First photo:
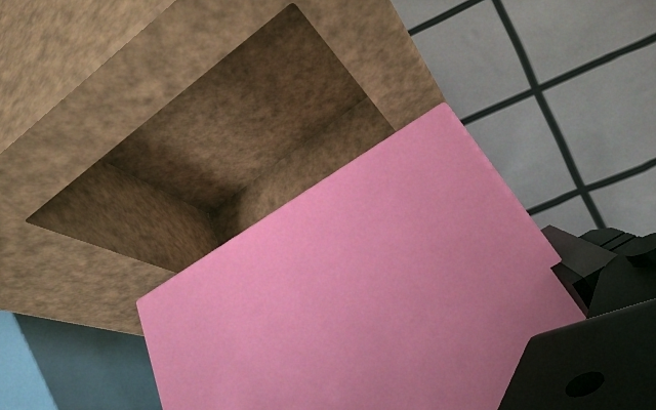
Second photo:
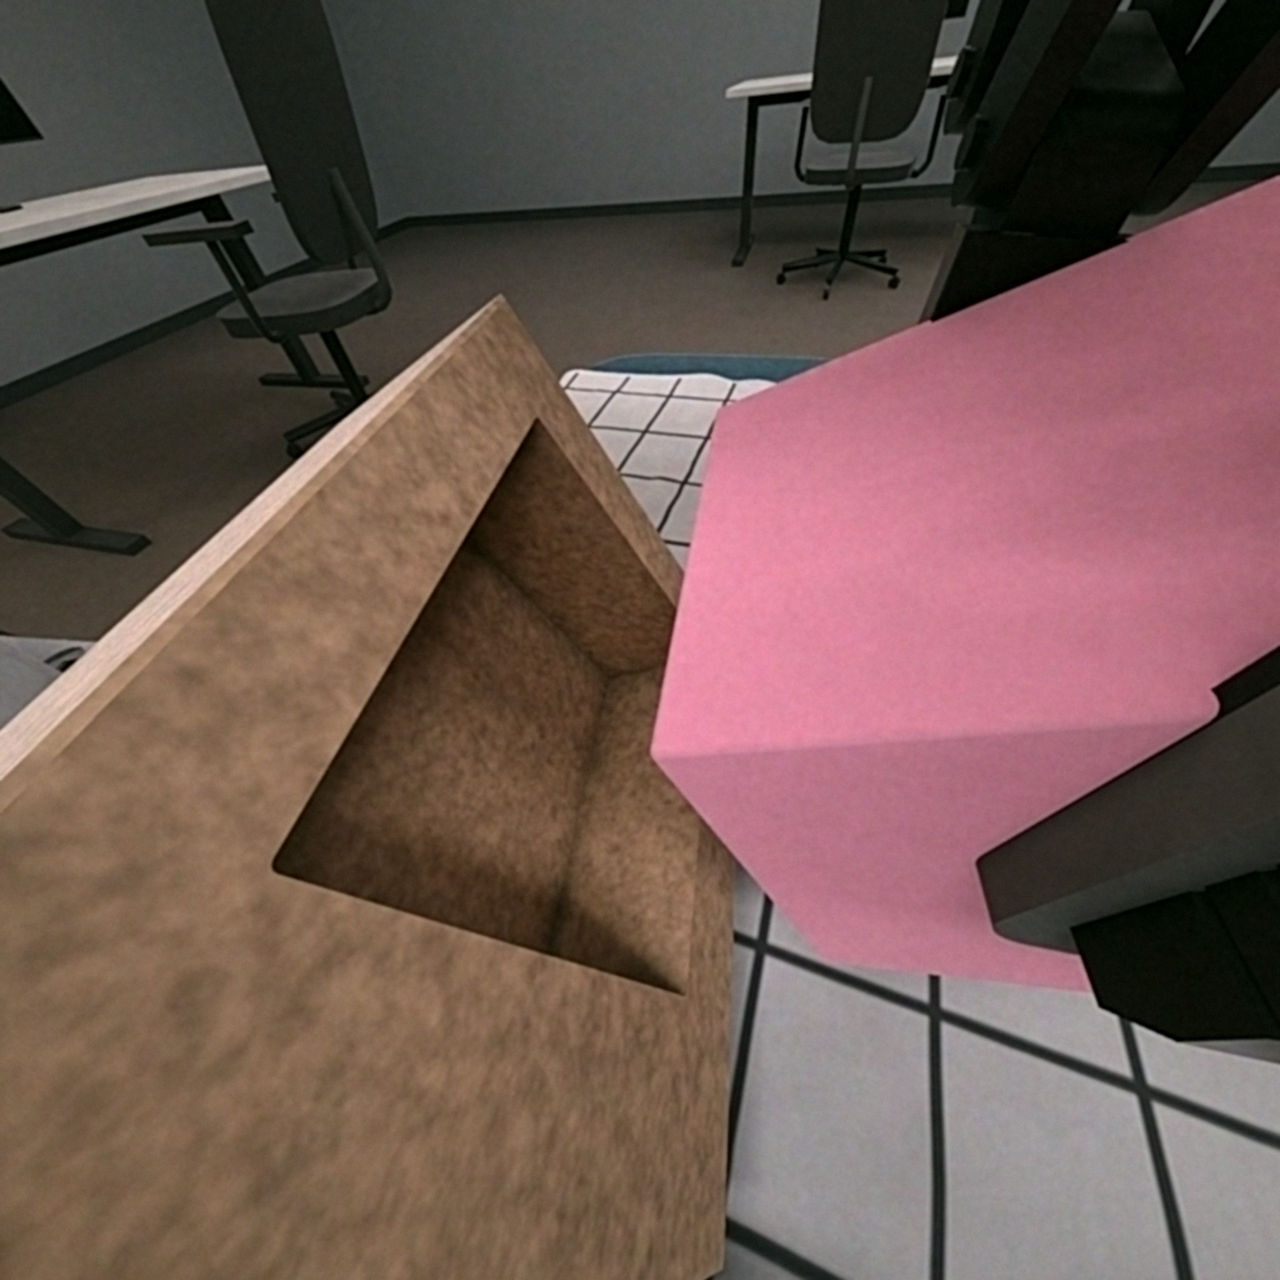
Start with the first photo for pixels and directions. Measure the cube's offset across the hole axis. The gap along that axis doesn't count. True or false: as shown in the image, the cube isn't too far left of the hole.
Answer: True

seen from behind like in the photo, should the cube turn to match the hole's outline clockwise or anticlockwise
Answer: anticlockwise

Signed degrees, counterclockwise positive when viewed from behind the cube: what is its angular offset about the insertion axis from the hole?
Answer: -4

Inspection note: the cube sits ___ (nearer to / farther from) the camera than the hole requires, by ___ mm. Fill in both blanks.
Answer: Farther from, 9.8 mm

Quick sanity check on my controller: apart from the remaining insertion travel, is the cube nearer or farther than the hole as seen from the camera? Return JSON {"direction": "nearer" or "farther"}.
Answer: {"direction": "farther"}

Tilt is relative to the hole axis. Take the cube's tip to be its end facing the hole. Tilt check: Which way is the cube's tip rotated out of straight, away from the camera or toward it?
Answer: The tip is rotated 3° toward the camera.
